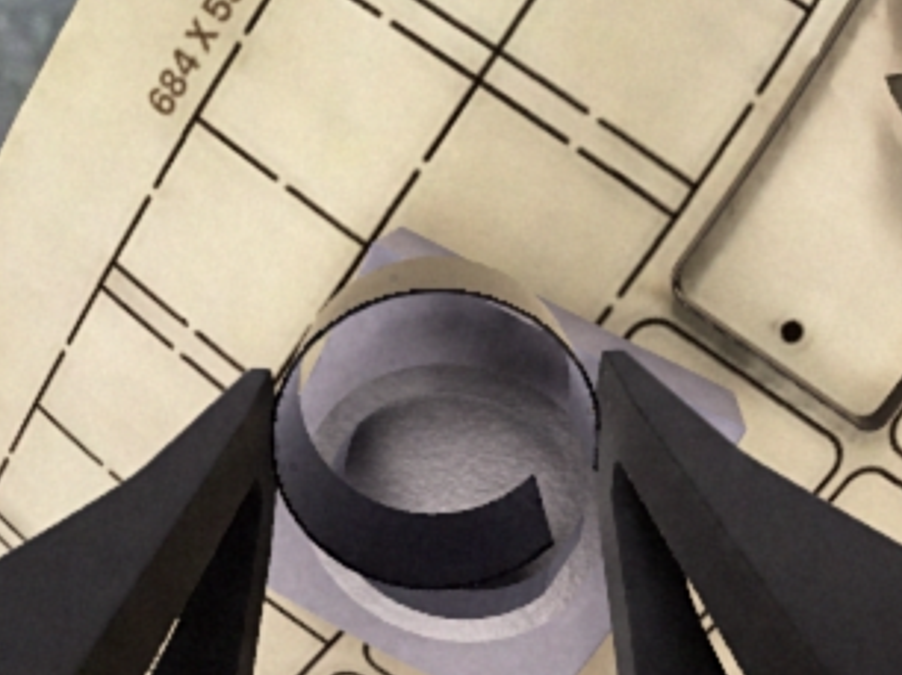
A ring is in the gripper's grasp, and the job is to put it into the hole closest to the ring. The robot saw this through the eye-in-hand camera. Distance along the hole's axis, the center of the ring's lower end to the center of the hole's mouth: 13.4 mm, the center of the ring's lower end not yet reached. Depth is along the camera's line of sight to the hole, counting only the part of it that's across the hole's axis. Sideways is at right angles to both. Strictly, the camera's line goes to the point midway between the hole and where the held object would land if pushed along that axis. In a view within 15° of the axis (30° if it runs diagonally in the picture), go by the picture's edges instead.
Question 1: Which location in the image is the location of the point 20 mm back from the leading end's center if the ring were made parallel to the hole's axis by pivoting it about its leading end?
[402, 440]
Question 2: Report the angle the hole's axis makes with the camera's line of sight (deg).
29 degrees
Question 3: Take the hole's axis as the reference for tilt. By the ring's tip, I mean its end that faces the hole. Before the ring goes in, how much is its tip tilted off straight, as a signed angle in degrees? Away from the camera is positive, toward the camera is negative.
+6°
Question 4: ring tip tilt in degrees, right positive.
-11
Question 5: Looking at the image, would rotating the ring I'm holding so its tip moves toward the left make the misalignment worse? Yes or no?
Yes
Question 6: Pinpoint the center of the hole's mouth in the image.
[451, 513]
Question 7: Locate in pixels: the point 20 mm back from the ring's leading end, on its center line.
[435, 441]
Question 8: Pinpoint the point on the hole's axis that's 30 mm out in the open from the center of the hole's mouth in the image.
[410, 599]
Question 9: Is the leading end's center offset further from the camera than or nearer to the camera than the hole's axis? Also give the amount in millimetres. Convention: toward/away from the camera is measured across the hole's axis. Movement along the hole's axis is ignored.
nearer, 25.0 mm
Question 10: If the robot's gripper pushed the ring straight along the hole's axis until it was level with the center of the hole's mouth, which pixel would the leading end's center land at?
[451, 368]
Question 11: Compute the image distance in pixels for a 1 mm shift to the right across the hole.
5.6
